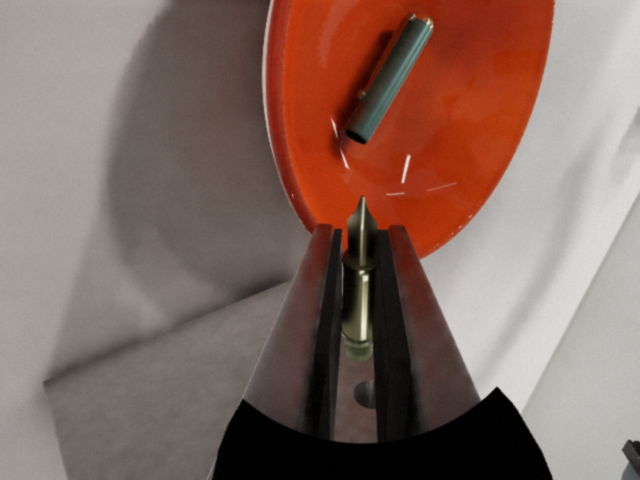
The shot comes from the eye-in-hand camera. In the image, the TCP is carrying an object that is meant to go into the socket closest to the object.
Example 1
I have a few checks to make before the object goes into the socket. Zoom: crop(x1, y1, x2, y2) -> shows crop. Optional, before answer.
crop(230, 170, 540, 480)
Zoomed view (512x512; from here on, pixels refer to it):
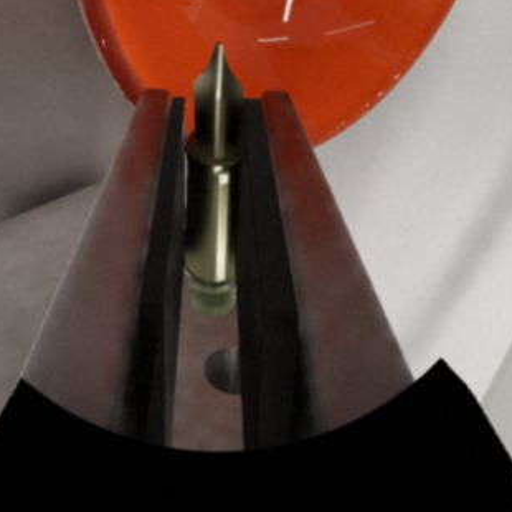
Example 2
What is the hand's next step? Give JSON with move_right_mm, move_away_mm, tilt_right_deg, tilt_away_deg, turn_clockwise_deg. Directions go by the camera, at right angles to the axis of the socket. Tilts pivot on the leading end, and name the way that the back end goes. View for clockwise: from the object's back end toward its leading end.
{"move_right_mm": 5.0, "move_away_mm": 2.9, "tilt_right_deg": 0, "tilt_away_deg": 17, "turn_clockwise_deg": 0}
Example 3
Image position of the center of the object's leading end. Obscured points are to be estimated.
(212, 297)
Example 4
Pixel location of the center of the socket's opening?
(233, 370)
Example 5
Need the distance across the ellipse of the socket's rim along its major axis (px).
60
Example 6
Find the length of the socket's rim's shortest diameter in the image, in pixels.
46
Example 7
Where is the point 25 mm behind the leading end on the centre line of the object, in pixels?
(214, 213)
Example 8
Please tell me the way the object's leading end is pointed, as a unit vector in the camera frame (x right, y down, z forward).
[0.05, 0.71, 0.70]
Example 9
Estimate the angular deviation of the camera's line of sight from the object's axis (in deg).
31
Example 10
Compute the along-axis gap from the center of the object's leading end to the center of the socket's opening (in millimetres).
21.1
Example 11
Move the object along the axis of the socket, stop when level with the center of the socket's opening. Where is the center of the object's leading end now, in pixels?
(207, 379)
